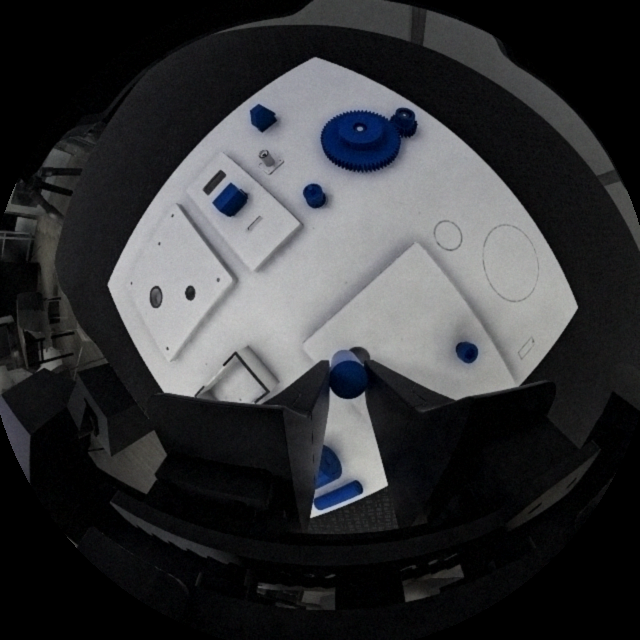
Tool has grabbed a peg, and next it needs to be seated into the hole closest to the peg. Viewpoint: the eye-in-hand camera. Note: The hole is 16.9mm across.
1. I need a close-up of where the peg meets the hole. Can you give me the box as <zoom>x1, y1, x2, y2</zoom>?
<zoom>290, 320, 390, 420</zoom>
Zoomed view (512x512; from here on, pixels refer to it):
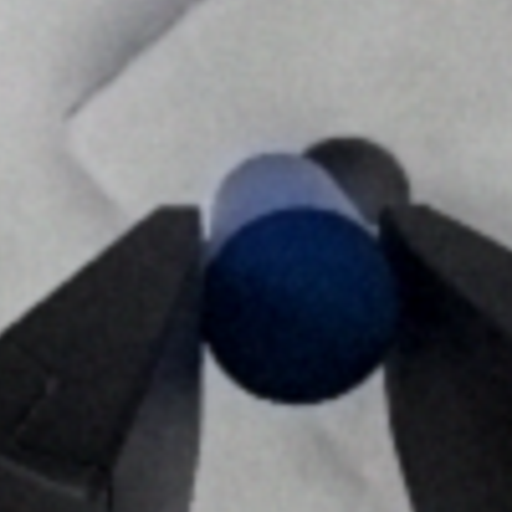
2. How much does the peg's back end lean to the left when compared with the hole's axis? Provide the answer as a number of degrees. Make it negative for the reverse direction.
-5
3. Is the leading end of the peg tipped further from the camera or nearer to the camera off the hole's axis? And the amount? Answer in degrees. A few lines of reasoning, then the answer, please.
Leading end at x=278, y=219
30 mm back along its center line: x=289, y=264
If it were straight, that would be at x=253, y=306
The difference has a component of 45.5 px nearer to the camera
At about 9.83 px/mm, that's 45.5 / 9.83 = 4.6 mm
Its back end leans asin(4.6 / 30) = 9° that way, so its leading end points further from the camera
So: 9° further
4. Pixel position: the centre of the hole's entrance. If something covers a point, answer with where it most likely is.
x=345, y=200
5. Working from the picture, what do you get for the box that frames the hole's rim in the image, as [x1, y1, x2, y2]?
[281, 137, 410, 261]
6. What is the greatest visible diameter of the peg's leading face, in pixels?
135
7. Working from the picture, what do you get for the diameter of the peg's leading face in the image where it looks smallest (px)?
132
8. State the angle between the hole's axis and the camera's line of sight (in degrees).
15
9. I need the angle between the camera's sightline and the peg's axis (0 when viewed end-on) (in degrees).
9
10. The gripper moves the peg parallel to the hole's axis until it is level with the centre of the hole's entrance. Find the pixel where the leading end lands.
x=285, y=192
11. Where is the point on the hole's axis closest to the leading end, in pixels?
x=343, y=228
